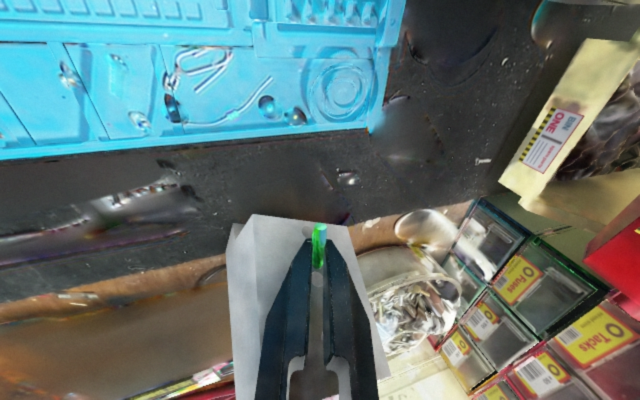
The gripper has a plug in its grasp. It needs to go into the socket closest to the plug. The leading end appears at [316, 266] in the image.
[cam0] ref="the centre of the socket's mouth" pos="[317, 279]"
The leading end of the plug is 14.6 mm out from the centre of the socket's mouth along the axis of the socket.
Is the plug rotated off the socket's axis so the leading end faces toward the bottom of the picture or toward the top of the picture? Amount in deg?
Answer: 30° down
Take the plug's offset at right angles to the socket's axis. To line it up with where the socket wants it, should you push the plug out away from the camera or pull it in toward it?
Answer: Push out
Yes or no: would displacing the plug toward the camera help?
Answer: No
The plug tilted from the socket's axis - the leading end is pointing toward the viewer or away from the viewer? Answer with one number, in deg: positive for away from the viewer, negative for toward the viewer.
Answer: 7
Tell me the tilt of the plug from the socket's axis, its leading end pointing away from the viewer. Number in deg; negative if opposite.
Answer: 7
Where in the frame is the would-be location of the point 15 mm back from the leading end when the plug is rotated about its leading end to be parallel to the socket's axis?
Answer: [332, 254]
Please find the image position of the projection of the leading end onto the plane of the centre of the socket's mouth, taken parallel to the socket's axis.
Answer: [303, 276]
